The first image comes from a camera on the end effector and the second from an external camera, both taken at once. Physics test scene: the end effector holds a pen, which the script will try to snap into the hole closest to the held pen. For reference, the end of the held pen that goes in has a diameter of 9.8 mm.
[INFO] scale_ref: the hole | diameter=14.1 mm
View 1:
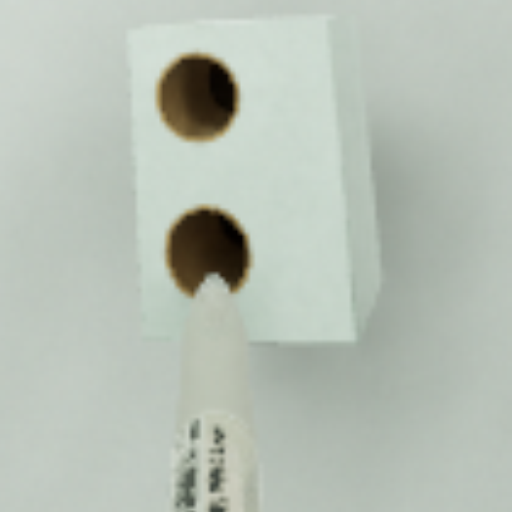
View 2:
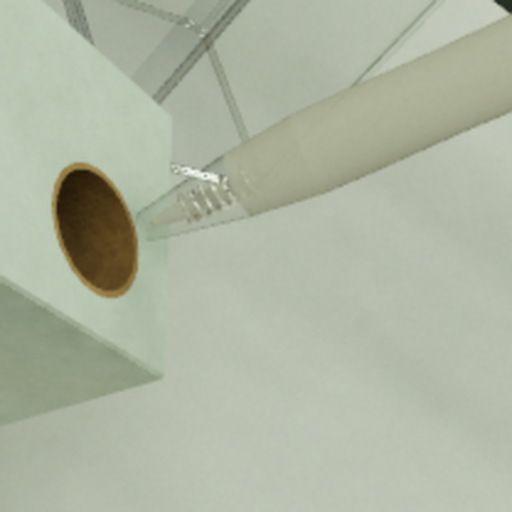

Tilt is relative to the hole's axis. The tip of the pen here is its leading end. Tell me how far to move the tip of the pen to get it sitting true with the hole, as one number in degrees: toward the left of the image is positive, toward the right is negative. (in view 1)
-12.9°
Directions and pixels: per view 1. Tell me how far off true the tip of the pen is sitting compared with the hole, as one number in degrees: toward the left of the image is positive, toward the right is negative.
12.9°
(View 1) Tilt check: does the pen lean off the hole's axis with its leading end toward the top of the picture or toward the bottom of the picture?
Up
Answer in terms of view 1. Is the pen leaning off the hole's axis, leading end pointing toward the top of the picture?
Yes
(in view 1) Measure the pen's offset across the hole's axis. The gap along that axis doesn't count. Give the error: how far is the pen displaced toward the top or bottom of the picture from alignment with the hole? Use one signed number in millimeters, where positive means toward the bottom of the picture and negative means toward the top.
+4 mm
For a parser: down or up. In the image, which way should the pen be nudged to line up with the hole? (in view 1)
up
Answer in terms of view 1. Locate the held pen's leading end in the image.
(214, 285)
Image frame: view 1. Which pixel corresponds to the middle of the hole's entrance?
(207, 253)
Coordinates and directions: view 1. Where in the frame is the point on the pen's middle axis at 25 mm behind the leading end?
(215, 347)
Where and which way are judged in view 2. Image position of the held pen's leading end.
(142, 228)
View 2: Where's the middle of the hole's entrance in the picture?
(97, 229)
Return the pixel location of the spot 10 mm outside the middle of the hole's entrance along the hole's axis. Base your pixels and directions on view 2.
(173, 203)
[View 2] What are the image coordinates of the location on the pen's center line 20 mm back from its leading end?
(301, 157)
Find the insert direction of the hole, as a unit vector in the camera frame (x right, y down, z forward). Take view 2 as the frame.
[-0.91, 0.30, 0.29]
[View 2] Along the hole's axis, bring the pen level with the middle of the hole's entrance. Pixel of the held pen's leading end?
(121, 234)
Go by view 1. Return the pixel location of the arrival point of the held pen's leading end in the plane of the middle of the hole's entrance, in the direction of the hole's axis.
(217, 281)
